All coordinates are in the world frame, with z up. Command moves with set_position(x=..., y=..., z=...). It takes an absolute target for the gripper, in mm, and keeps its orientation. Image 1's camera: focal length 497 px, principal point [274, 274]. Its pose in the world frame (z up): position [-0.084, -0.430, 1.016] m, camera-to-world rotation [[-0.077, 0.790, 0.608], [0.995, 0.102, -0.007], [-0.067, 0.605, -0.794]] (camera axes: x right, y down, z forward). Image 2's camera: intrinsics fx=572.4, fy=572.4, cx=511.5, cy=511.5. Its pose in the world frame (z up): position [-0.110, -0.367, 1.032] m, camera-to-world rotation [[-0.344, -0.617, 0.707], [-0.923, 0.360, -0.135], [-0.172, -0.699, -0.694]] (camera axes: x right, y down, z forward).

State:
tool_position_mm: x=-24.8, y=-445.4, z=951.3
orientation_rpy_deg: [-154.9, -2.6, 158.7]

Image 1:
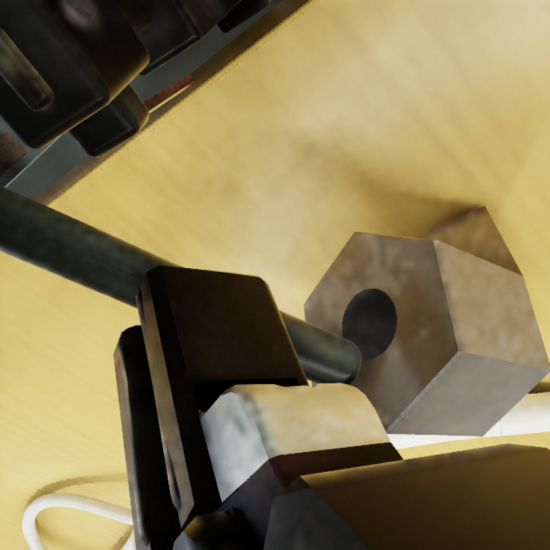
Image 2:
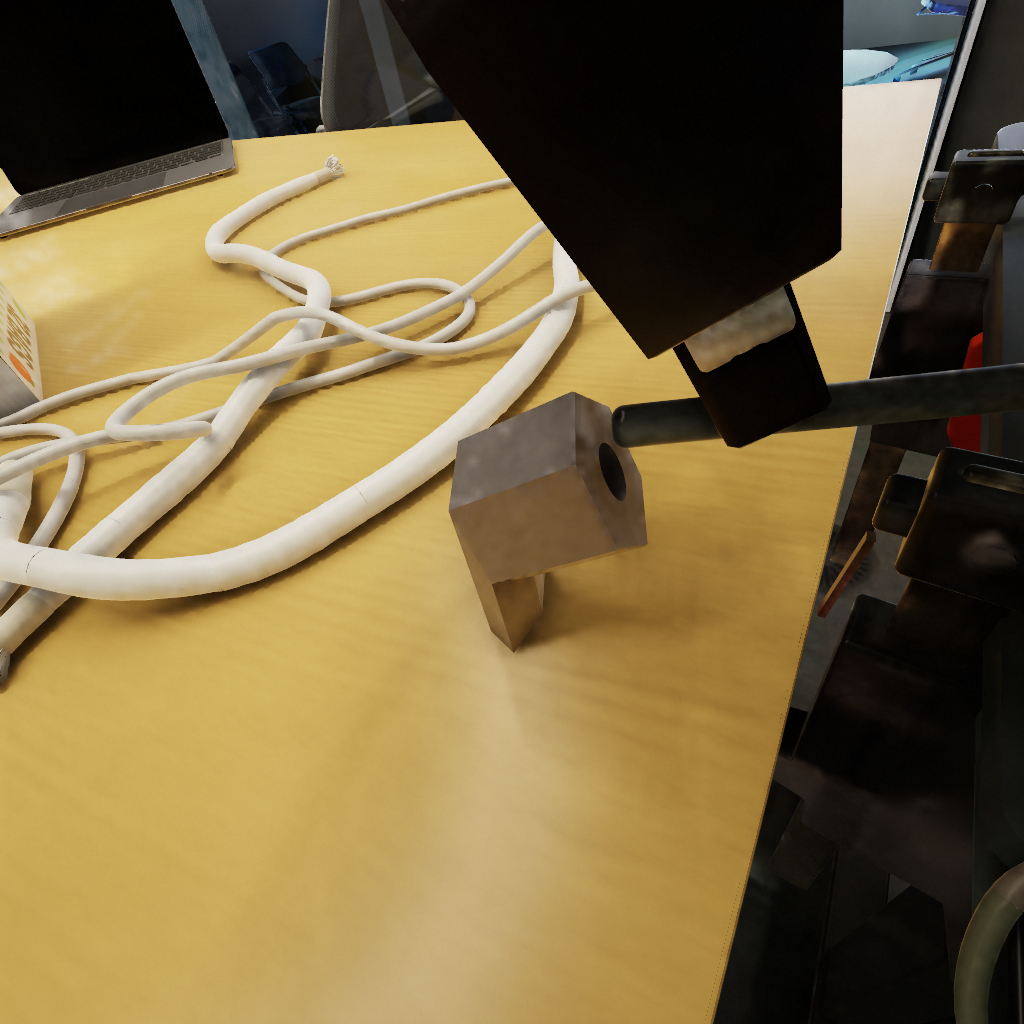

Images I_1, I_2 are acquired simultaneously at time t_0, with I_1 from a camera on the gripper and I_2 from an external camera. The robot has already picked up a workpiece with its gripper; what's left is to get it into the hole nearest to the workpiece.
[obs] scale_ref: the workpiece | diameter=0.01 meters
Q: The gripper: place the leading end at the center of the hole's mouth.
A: set_position(x=-29.4, y=-442.7, z=942.5)

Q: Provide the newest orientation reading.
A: [-154.9, -2.6, 158.7]
